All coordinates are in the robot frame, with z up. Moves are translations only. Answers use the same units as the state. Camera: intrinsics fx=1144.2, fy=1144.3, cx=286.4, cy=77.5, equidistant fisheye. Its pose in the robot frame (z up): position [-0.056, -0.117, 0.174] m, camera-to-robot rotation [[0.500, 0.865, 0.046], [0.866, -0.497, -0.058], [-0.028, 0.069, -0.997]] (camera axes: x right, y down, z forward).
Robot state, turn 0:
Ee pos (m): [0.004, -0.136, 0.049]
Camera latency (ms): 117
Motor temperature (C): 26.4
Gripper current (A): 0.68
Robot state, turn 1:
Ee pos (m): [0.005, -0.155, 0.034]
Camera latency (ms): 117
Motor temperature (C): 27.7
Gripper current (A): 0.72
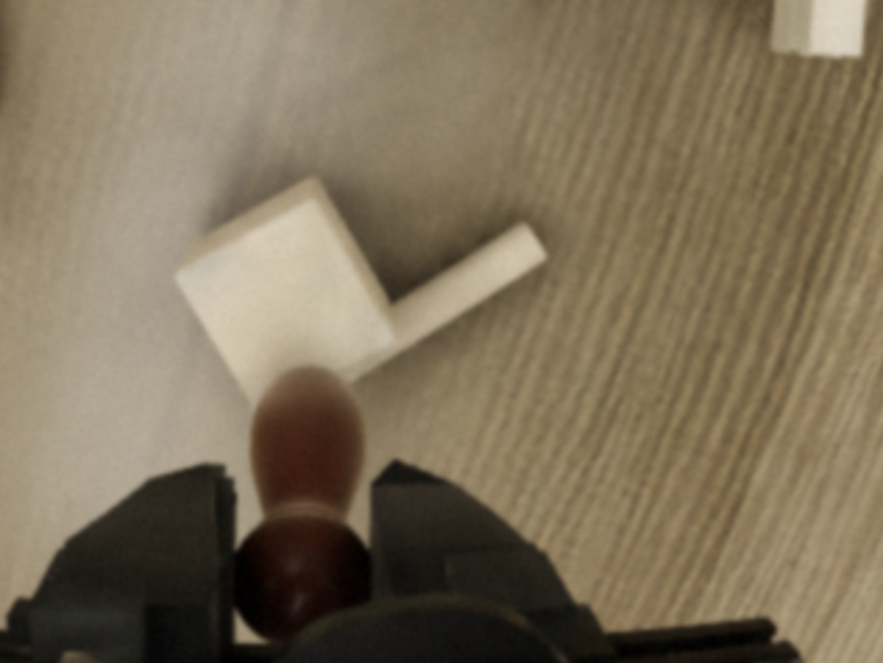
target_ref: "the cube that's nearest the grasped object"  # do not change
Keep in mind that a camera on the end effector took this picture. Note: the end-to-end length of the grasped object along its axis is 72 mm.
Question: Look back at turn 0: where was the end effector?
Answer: [0.004, -0.136, 0.049]
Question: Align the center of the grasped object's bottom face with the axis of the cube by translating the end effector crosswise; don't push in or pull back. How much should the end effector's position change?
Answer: [-0.017, 0.005, 0.000]
